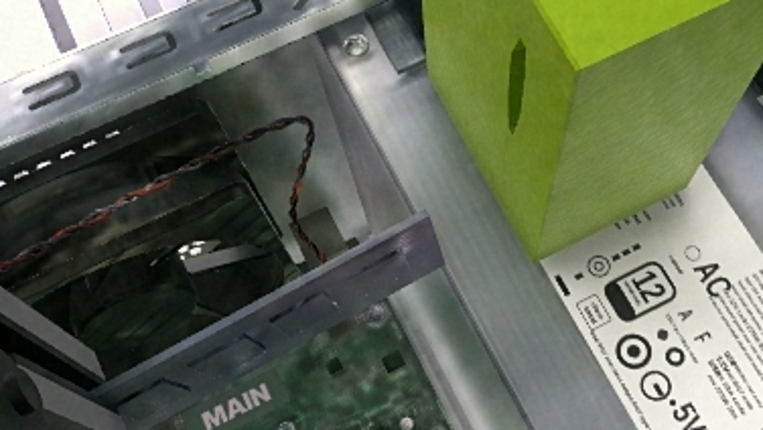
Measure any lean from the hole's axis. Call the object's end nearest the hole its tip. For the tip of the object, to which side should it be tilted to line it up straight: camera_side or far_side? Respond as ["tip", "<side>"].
["tip", "far_side"]

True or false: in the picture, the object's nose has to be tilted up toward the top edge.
False

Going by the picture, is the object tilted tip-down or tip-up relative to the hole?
tip-up

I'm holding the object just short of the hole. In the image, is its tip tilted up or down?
Up

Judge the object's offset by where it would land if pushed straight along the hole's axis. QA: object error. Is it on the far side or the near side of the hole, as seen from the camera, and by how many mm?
Far side, 7.3 mm

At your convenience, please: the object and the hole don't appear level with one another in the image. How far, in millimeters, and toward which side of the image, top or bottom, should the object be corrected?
Toward the top, 16.2 mm
